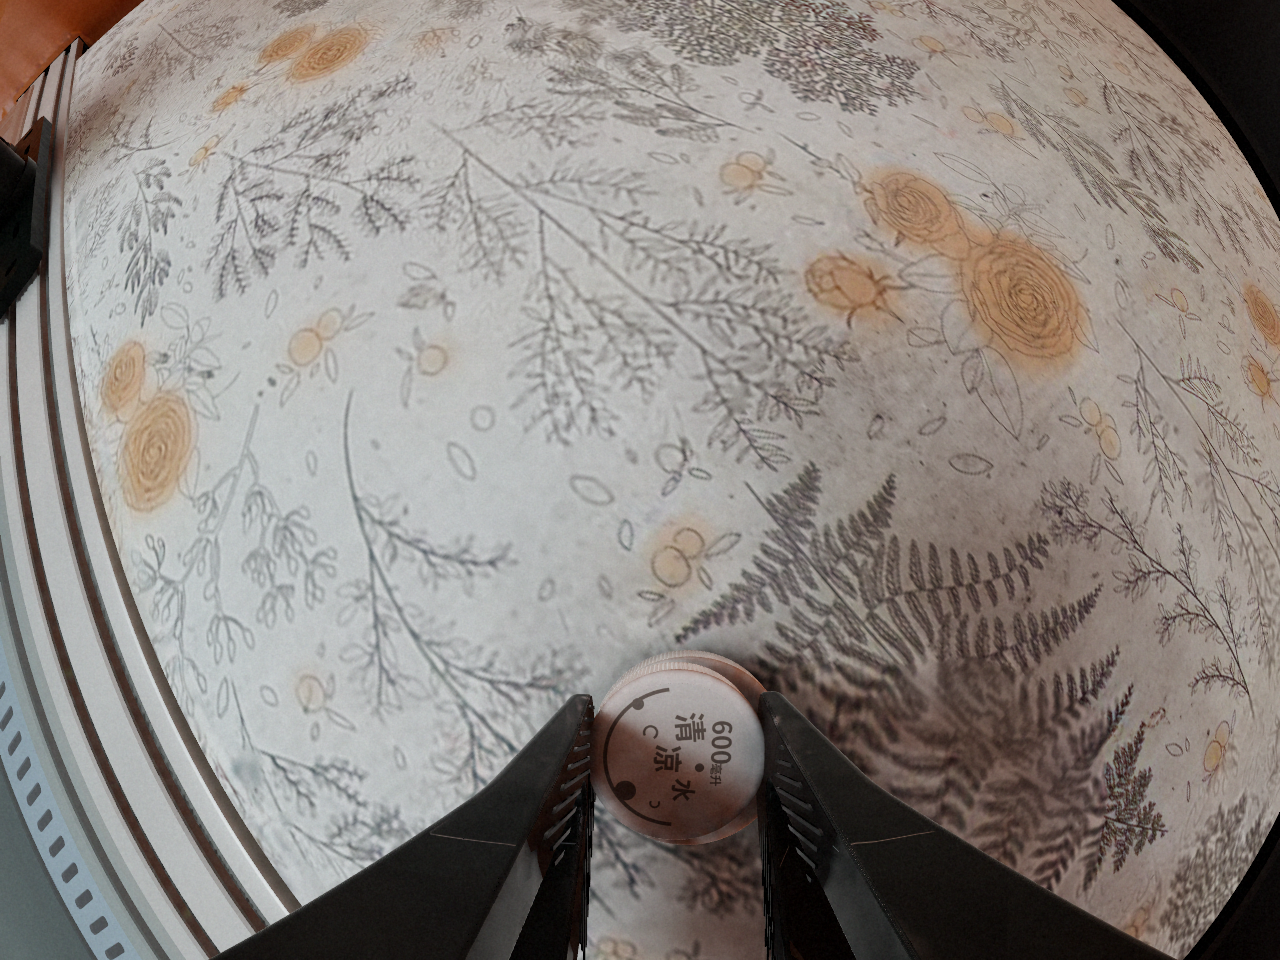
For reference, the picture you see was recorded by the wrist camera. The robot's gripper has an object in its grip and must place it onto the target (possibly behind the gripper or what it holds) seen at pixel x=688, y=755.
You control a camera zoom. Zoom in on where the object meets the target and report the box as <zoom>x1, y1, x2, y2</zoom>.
<zoom>430, 530, 800, 900</zoom>
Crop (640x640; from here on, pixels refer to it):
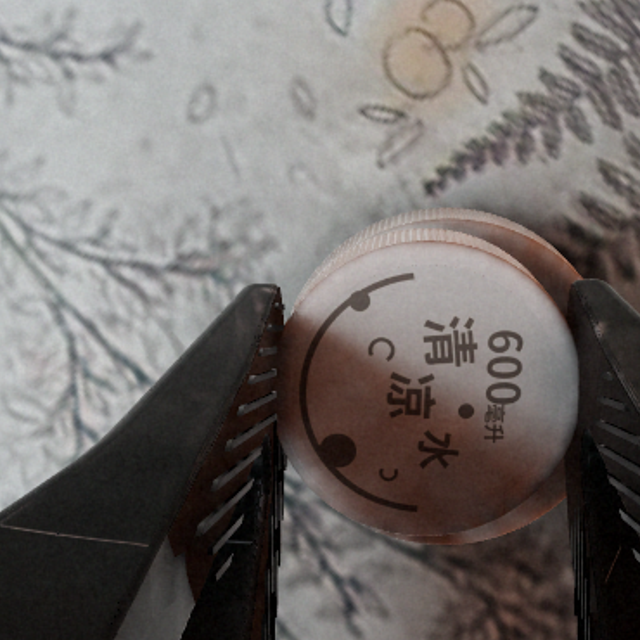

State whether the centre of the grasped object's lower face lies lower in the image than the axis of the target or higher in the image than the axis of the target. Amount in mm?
4.1 mm higher

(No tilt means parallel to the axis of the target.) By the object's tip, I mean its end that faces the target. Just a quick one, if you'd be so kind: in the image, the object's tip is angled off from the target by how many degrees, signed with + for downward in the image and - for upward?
+2°

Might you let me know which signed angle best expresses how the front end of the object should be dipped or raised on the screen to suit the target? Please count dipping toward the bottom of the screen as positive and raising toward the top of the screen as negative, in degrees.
-2°

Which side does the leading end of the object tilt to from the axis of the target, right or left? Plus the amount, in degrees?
1 deg left
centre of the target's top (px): (447, 390)
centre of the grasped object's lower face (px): (423, 365)
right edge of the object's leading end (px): (564, 361)
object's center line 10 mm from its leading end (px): (425, 383)
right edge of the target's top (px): (621, 383)
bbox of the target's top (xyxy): [272, 220, 620, 547]
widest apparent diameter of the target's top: 349 px
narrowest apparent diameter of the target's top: 325 px
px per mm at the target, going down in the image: 8.7
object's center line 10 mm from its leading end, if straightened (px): (424, 386)
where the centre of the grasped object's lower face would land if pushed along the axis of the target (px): (423, 355)
